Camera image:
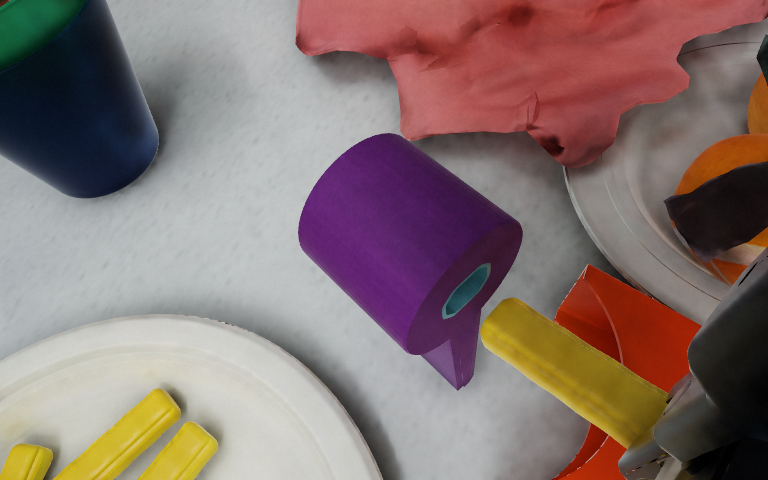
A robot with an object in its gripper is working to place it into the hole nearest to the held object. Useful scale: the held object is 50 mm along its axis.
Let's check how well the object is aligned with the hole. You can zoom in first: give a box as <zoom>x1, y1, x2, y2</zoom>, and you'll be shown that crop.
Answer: <zoom>360, 130, 710, 480</zoom>
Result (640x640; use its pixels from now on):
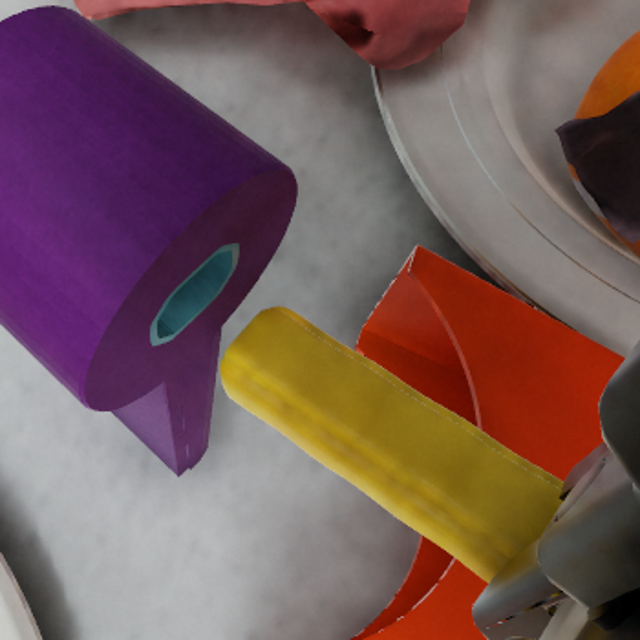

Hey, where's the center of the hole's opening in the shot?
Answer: (195, 294)

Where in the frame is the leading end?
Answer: (243, 342)

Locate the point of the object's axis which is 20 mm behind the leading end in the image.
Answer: (383, 436)

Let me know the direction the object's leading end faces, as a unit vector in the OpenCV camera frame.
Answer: [-0.69, -0.46, 0.56]

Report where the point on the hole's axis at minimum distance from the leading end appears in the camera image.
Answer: (243, 335)

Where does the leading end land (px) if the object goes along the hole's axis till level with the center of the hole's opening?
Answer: (196, 301)

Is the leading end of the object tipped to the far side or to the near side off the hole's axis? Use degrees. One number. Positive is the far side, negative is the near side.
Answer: 7

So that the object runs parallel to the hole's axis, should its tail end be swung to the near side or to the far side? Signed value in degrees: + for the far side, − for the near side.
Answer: 7

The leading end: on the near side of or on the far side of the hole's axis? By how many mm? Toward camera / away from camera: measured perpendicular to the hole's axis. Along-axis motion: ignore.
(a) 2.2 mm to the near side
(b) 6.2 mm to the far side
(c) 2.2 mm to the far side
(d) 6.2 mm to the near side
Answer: c

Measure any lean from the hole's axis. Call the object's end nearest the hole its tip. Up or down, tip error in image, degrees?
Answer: Down 6°

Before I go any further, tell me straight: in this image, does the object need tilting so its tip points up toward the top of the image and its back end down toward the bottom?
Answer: Yes
